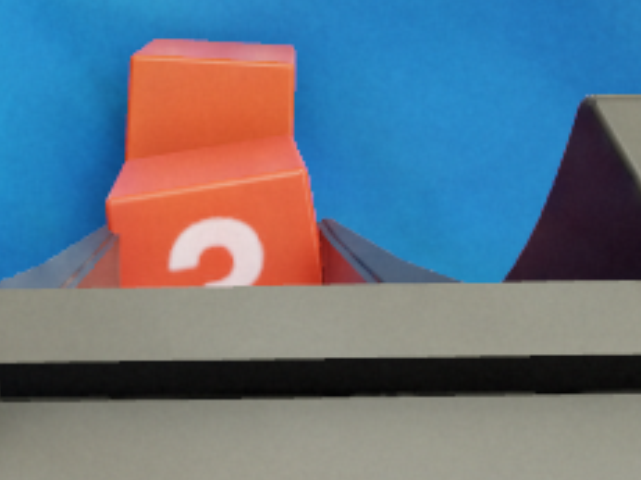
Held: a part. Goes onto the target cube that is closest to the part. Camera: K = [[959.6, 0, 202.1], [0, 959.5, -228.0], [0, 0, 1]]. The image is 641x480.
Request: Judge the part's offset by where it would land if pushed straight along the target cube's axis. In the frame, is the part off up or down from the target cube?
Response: down

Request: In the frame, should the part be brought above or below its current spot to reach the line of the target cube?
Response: Above

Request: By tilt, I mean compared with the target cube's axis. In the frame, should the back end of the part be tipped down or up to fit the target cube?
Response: down

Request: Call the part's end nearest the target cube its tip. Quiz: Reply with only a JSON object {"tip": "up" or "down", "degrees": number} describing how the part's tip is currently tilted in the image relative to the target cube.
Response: {"tip": "down", "degrees": 2}

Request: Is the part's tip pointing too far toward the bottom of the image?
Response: Yes

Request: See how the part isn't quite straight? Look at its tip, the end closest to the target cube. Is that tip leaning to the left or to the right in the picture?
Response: Left

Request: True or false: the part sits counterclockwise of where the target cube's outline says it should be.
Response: True.

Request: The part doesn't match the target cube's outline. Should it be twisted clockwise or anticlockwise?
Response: clockwise

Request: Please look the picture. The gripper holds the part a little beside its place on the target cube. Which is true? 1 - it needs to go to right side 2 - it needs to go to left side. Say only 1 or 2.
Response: 2

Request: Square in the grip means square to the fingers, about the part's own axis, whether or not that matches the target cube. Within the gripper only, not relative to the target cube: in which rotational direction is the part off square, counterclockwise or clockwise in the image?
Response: Counterclockwise
